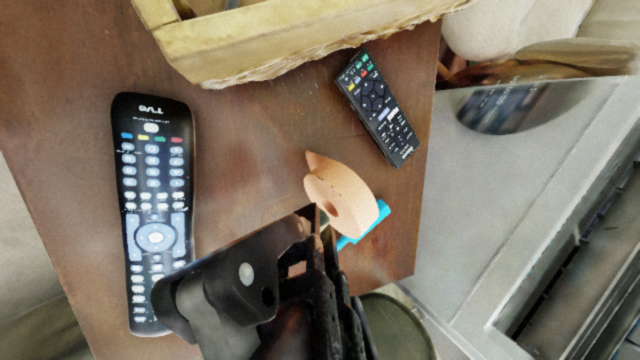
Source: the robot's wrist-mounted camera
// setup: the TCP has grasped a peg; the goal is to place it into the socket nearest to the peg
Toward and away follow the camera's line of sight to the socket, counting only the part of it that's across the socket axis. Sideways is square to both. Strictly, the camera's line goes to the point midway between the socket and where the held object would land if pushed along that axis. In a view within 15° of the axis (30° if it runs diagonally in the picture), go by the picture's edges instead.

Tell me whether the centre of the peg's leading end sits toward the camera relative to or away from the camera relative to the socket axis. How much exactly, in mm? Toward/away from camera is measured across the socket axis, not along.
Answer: Hard to tell from this view: probably between 6 mm toward and 5 mm away. A closer look or another angle would help.

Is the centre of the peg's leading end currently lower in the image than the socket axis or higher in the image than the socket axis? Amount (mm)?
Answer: 1 mm higher

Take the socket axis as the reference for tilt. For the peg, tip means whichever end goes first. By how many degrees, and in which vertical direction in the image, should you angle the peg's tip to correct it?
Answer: 6° down
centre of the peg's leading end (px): (321, 214)
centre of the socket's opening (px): (329, 207)
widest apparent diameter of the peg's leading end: 23 px
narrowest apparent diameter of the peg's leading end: 8 px
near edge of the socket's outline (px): (332, 204)
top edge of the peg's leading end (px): (312, 206)
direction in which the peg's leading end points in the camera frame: [0.64, -0.62, 0.45]
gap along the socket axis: 10 mm
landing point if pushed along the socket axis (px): (329, 206)
